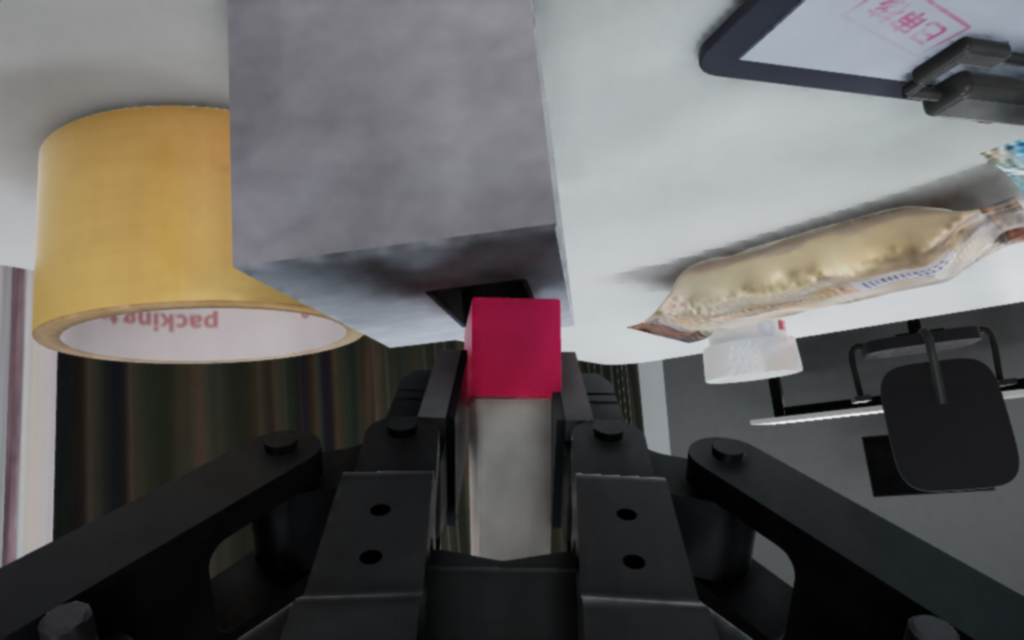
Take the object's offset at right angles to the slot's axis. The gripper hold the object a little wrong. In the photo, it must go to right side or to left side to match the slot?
Left side

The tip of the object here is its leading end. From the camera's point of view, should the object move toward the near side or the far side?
Toward the far side.

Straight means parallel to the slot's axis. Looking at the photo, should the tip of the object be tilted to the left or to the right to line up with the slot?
To the left.
